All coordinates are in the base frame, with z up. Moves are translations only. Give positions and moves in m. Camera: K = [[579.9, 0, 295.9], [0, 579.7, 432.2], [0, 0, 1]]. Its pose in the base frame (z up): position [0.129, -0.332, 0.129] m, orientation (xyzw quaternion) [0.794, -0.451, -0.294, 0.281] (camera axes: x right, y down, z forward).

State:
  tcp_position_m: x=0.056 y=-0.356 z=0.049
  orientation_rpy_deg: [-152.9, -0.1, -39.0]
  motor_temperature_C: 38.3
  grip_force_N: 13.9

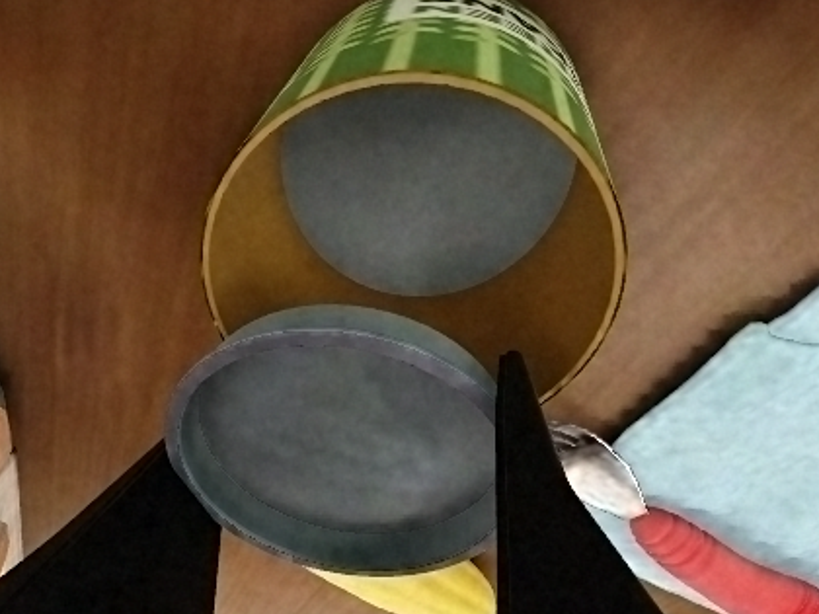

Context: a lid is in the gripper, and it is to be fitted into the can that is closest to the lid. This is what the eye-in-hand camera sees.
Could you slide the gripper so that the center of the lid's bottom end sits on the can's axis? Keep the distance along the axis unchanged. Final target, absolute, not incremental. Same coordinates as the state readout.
x=0.084 y=-0.349 z=0.049
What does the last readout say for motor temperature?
38.3 C
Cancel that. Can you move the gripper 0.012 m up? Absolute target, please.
x=0.056 y=-0.356 z=0.061
